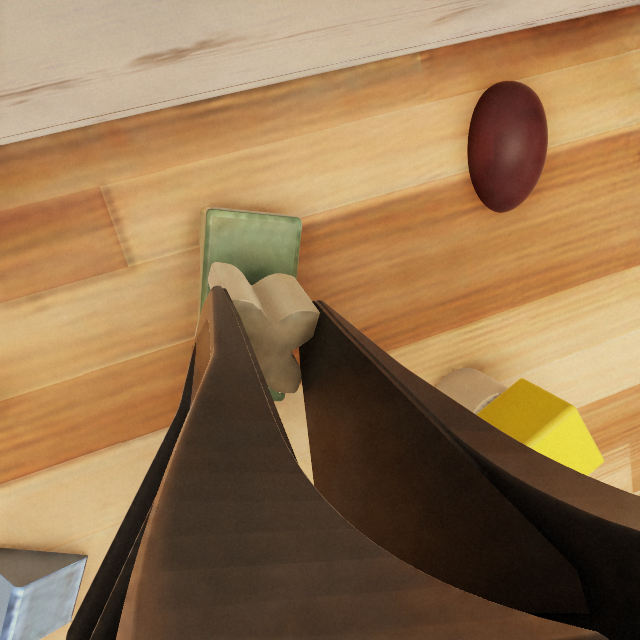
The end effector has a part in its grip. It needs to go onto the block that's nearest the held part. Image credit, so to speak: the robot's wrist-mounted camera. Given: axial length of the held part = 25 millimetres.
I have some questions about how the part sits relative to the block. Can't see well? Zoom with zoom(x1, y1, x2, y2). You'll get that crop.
zoom(80, 70, 440, 430)
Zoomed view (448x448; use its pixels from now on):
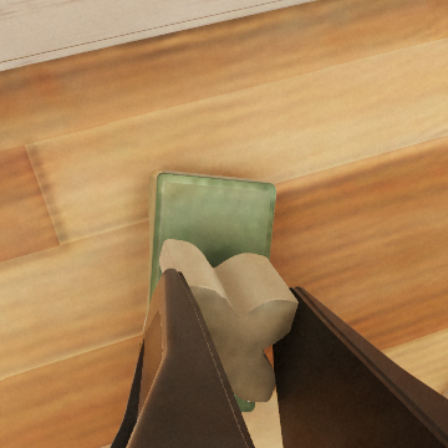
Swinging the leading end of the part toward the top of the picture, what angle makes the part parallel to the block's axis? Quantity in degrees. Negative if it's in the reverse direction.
-12
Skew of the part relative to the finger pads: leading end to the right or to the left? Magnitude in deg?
0°
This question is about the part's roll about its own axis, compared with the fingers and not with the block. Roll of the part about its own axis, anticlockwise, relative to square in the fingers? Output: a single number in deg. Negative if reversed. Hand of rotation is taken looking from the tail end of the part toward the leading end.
-1
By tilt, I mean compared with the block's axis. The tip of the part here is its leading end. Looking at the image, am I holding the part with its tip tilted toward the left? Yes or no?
Yes
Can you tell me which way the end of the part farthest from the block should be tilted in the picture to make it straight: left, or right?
Left
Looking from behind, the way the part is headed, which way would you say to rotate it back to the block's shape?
Counterclockwise.
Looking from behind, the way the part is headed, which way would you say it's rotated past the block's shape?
Clockwise.
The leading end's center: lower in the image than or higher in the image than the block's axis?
Higher
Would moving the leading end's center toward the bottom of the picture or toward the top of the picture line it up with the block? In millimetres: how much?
Down, 5.1 mm
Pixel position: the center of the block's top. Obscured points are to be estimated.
[209, 301]
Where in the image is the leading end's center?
[205, 295]
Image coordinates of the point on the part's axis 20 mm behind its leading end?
[224, 336]
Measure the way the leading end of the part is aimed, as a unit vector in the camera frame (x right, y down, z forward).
[-0.31, -0.43, 0.85]
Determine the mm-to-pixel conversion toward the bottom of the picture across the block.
3.8
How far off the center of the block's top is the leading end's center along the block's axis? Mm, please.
15.9 mm
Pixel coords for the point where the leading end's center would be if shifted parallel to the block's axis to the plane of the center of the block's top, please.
[196, 281]
